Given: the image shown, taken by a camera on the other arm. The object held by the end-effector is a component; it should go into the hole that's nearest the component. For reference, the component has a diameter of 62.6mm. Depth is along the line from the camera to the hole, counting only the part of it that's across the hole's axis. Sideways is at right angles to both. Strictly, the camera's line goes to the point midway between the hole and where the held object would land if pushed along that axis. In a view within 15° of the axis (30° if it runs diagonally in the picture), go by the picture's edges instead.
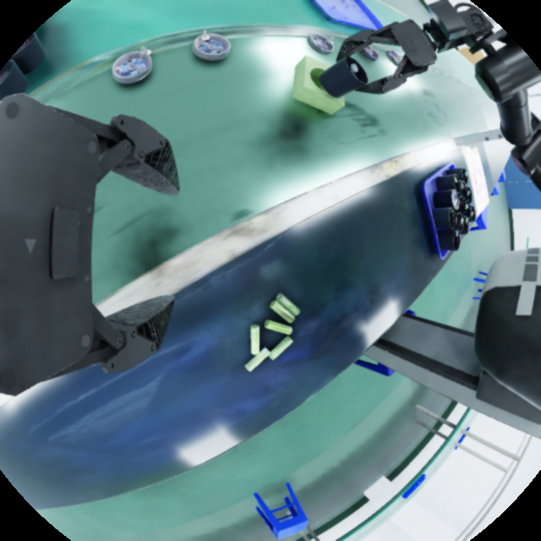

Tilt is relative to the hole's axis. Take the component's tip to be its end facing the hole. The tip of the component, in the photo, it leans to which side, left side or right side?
left
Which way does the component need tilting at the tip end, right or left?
Right
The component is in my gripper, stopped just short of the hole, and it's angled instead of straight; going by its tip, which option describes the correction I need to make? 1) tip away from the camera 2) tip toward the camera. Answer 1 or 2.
1
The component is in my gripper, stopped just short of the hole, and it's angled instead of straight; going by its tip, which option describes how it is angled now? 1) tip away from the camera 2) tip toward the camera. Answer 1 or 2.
2
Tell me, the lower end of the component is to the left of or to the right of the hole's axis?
right
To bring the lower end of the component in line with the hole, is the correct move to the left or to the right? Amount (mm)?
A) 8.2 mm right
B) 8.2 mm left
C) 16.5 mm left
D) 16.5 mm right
C
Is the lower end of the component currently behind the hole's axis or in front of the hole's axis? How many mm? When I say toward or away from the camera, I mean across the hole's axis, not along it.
Unclear from this view: probably between 13.0 mm in front and 2.0 mm behind. A closer look or another angle would help.
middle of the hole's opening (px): [324, 80]
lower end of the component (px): [330, 85]
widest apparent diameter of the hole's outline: 32 px
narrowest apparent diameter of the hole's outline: 18 px
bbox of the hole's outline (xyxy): [310, 68, 337, 92]
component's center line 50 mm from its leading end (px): [349, 74]
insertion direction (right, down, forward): [-0.40, -0.11, 0.91]
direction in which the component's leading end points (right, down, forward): [-0.54, -0.06, 0.84]
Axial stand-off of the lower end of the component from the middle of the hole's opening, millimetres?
Hard to tell at this size: about 0 to 47 mm. A closer look would settle it.
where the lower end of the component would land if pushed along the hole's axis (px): [329, 86]
